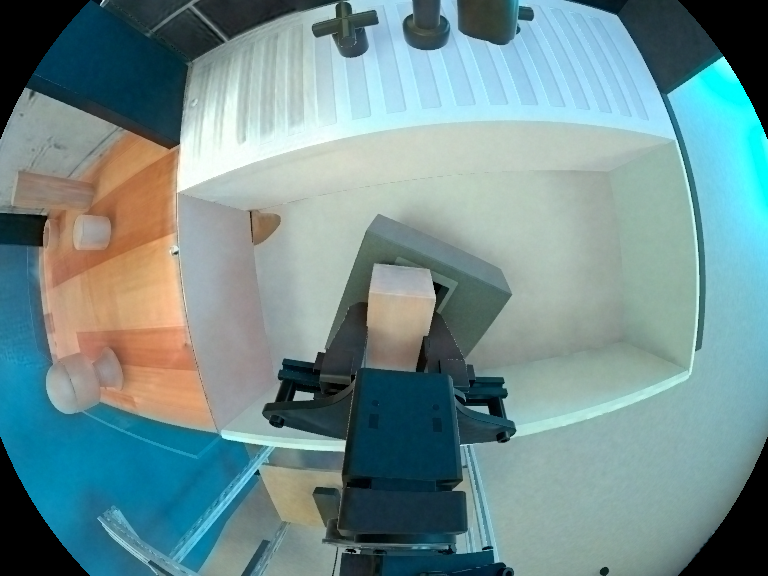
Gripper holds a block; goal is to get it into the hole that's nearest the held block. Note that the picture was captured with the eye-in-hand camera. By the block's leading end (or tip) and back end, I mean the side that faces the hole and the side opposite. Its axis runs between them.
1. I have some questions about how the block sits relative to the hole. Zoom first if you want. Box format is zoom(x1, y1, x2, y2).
zoom(280, 210, 510, 440)
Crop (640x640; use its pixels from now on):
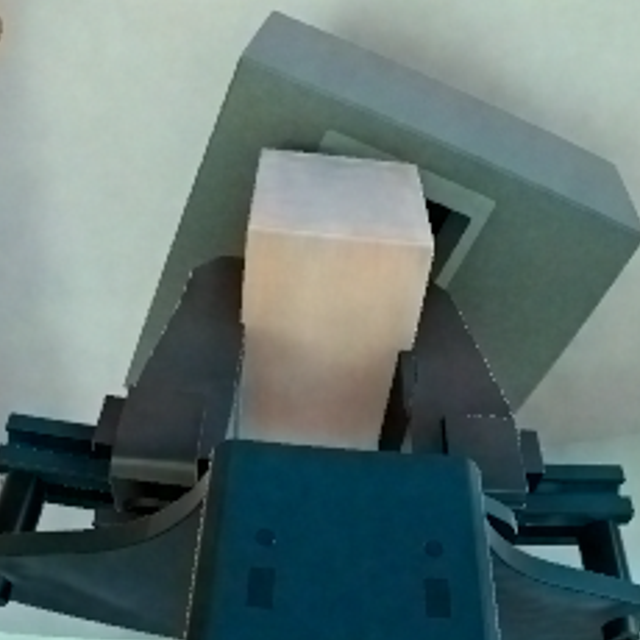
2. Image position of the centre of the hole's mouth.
(340, 304)
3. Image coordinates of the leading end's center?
(321, 288)
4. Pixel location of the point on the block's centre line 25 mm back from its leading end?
(320, 368)
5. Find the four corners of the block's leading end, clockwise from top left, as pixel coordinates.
(261, 147), (416, 163), (369, 402), (242, 390)
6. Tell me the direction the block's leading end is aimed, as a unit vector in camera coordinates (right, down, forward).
[0.04, -0.49, 0.87]
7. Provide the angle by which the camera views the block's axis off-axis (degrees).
35°
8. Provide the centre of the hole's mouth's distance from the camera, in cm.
16.7 cm
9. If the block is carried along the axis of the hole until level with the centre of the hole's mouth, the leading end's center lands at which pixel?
(323, 279)
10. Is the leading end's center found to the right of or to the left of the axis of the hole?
Left
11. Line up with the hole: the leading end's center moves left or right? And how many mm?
Right, 4.5 mm
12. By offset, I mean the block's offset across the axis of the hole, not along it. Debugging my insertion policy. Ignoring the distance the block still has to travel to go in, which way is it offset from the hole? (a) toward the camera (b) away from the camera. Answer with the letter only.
a
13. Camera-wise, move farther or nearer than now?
Farther
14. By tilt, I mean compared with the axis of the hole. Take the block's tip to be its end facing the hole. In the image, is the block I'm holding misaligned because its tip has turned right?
No
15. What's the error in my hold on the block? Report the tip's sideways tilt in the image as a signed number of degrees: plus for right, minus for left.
-7°
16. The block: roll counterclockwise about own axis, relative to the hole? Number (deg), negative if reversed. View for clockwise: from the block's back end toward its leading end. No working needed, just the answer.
16
